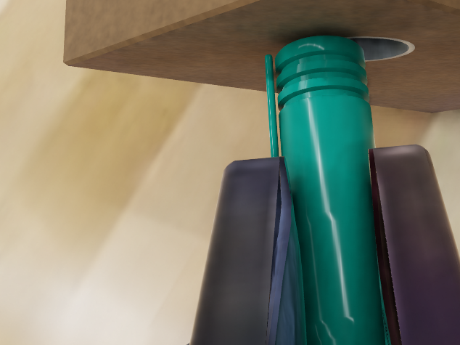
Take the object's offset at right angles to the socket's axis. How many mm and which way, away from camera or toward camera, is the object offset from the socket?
6.6 mm toward the camera.
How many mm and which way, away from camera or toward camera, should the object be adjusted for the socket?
6.6 mm away from the camera.
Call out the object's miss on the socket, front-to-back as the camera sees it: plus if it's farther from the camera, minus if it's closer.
-6.6 mm
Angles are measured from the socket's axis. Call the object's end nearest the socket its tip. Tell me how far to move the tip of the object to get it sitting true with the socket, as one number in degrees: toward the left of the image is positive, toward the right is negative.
-5°
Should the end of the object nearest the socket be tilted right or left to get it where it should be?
right
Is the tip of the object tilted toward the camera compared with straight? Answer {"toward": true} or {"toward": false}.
{"toward": false}
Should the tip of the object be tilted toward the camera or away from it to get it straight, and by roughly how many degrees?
Toward the camera, 13°
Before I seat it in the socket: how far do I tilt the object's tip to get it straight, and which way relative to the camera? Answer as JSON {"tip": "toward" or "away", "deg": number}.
{"tip": "toward", "deg": 13}
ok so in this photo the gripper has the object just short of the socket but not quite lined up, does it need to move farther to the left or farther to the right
farther to the right
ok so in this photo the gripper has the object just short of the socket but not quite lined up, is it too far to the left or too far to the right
too far to the left
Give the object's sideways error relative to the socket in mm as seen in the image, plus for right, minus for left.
-5.0 mm
